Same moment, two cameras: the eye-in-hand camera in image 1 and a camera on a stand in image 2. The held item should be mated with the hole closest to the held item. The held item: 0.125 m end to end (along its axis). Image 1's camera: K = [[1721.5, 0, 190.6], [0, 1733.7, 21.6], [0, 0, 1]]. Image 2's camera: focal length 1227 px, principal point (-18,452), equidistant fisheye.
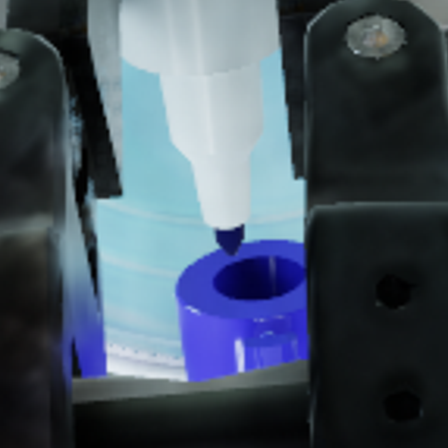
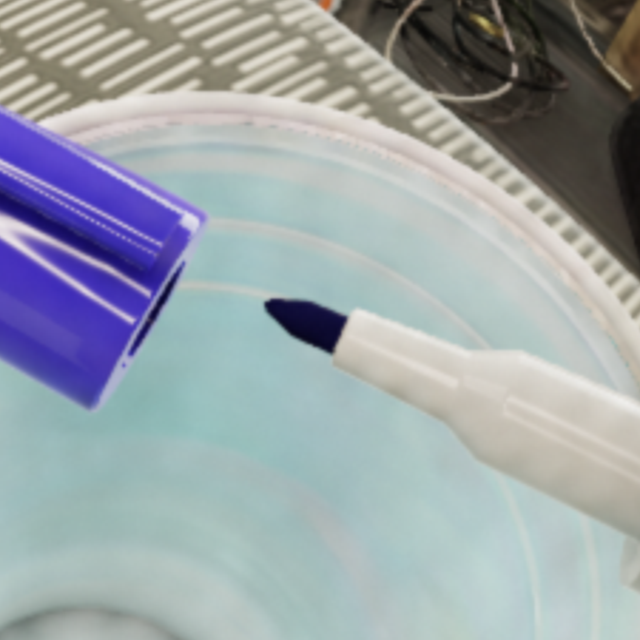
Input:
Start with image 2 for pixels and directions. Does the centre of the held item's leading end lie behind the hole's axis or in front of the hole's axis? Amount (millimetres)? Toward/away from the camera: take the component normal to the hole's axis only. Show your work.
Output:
Image 2: leading end at (263,303), hole at (153,311)
Image 1: leading end at (231,255), hole at (258,279)
Let g be the gap along the axis, d the offset away from image 2's camera, and s the offset downward in image 2
s ≈ -5.5 mm
In image 2 it looks 8.1 mm out along the axis: 1.0 g + 0.08 d = 8.1
In image 1 it looks -3.1 mm across the axis (right is positive): -0.62 d + 0.79 s = -3.1
Solving: g = 8.3 mm, d = -2.0 mm
Answer: In front, 2.0 mm

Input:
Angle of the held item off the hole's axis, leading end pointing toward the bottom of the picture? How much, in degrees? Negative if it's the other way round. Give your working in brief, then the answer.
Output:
Leading end at (263,303)
30 mm back along its center line: (576,440)
If it were straight, that would be at (550,472)
The difference has a component of 39.4 px toward the top of the picture
At about 11.39 px/mm, that's 39.4 / 11.39 = 3.5 mm
Its tail end leans asin(3.5 / 30) = 7° that way, so its leading end points toward the bottom of the picture
Answer: 7

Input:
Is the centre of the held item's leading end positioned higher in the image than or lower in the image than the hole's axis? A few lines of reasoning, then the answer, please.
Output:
Leading end at (263,303), hole at (153,311)
Gap along the axis ≈ 8.3 mm
Pushed straight in, it lands at (181,256)
Its miss has a component of 61.3 px toward the top of the picture
Scale that way ≈ 11.16 px/mm
Offset = 61.3 / 11.16 = 5.5 mm
Answer: Higher

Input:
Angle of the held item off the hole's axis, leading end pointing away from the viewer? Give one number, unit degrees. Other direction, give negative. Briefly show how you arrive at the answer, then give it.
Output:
If it were straight, the held item would be seen about 90° from end-on
It's seen about 82° from end-on
Its tail end leans 90 - 82 = 8° toward the viewer, so its leading end points away from the viewer
Answer: 8
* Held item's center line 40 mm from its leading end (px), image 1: (203,20)
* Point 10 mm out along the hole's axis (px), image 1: (253,219)
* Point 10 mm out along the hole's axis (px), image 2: (250,366)
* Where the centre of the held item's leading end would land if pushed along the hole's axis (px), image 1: (237,306)
